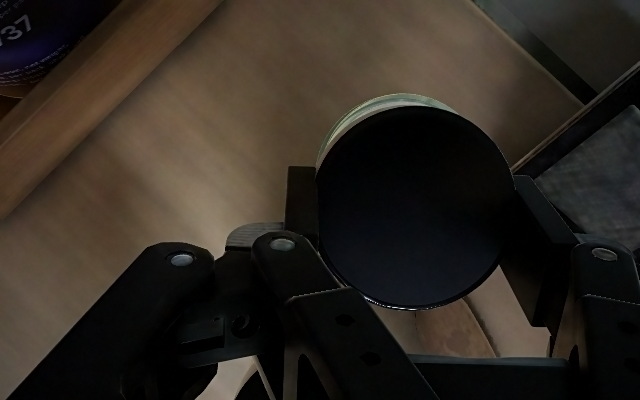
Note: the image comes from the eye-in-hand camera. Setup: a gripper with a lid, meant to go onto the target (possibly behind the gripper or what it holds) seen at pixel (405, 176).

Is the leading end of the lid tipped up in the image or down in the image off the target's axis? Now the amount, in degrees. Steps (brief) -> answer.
Leading end at [406, 203]
10 mm back along its center line: [412, 209]
If it were straight, that would be at [413, 201]
The difference has a component of 8.2 px down in the image
At about 4.09 px/mm, that's 8.2 / 4.09 = 2.0 mm
Its rear end leans asin(2.0 / 10) = 12° that way, so its leading end points up in the image
Final answer: 12° up

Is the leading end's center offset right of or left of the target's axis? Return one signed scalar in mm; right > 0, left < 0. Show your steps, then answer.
Leading end at [406, 203], target at [405, 176]
Gap along the axis ≈ 6.5 mm
Pushed straight on, it lands at [402, 205]
Its miss has a component of 3.3 px left
Scale that way ≈ 3.69 px/mm
Offset = 3.3 / 3.69 = 0.9 mm
Final answer: -0.9

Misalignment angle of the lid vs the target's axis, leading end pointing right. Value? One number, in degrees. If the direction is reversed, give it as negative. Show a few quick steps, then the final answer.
Leading end at [406, 203]
10 mm back along its center line: [412, 209]
If it were straight, that would be at [413, 201]
The difference has a component of 0.1 px left
At about 4.07 px/mm, that's 0.1 / 4.07 = 0.0 mm
Its rear end leans asin(0.0 / 10) = 0° that way
Final answer: 0

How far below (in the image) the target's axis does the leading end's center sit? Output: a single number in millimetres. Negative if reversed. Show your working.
Leading end at [406, 203], target at [405, 176]
Gap along the axis ≈ 6.5 mm
Pushed straight on, it lands at [402, 205]
Its miss has a component of 29.2 px down in the image
Scale that way ≈ 3.69 px/mm
Offset = 29.2 / 3.69 = 7.9 mm
Final answer: 7.9
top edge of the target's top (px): [404, 91]
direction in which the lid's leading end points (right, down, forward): [-0.03, -0.14, 0.99]
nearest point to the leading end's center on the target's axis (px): [409, 173]
